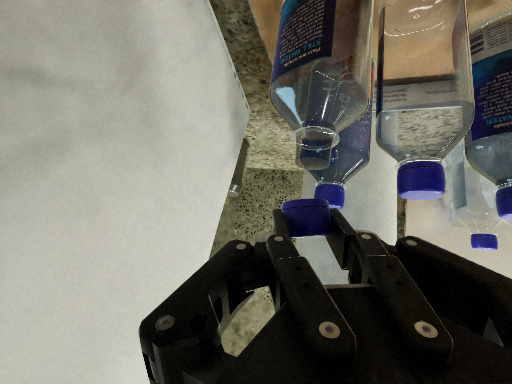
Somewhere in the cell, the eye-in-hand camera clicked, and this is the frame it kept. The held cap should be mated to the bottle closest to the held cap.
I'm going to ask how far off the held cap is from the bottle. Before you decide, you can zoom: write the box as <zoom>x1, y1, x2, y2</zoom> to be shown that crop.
<zoom>260, 110, 380, 230</zoom>
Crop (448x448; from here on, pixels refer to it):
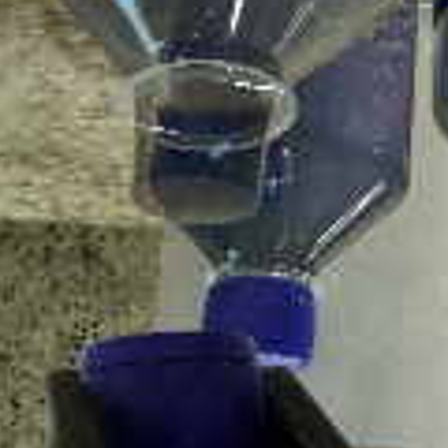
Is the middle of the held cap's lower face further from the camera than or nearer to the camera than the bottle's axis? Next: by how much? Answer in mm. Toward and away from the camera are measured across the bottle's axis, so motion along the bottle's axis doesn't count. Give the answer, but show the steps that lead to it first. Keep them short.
Leading end at (165, 344), bottle at (194, 202)
Gap along the axis ≈ 28.0 mm
Pushed straight on, it lands at (181, 193)
Its miss has a component of 8.0 px nearer to the camera
Scale that way ≈ 2.16 px/mm
Offset = 8.0 / 2.16 = 3.7 mm
Answer: nearer, 3.7 mm
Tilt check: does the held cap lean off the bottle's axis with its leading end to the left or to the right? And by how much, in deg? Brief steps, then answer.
Leading end at (165, 344)
10 mm back along its center line: (170, 402)
If it were straight, that would be at (159, 401)
The difference has a component of 10.3 px to the right
At about 6.05 px/mm, that's 10.3 / 6.05 = 1.7 mm
Its tail end leans asin(1.7 / 10) = 10° that way, so its leading end points to the left
Answer: left, 10°
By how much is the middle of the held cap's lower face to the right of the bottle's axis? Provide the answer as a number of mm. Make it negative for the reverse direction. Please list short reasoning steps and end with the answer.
Leading end at (165, 344), bottle at (194, 202)
Gap along the axis ≈ 28.0 mm
Pushed straight on, it lands at (181, 193)
Its miss has a component of 14.1 px to the left
Scale that way ≈ 5.67 px/mm
Offset = 14.1 / 5.67 = 2.5 mm
Answer: -2.5
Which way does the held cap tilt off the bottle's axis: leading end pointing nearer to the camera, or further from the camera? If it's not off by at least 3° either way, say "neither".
nearer
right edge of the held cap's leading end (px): (253, 338)
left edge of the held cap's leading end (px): (80, 349)
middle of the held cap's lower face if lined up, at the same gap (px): (179, 351)
